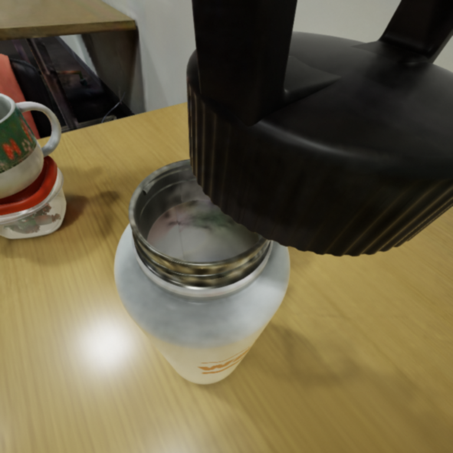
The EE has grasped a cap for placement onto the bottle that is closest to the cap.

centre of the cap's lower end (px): (304, 159)
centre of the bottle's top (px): (203, 201)
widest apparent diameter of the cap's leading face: 244 px
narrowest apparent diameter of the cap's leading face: 138 px
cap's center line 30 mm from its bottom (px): (357, 31)
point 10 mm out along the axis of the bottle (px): (203, 182)
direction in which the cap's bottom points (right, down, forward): [-0.09, 0.62, 0.78]
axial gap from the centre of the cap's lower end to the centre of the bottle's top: 26.9 mm
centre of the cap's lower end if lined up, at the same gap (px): (202, 141)
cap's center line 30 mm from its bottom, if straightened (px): (354, 31)
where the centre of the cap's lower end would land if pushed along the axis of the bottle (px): (281, 217)

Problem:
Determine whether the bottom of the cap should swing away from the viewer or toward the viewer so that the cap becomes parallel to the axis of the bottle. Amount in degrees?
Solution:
away, 1°

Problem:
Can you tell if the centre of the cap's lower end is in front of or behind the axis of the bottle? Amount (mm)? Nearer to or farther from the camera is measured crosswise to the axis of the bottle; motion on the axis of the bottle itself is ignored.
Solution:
in front, 1.4 mm

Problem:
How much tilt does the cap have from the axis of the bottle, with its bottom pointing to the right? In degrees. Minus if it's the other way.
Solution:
-1
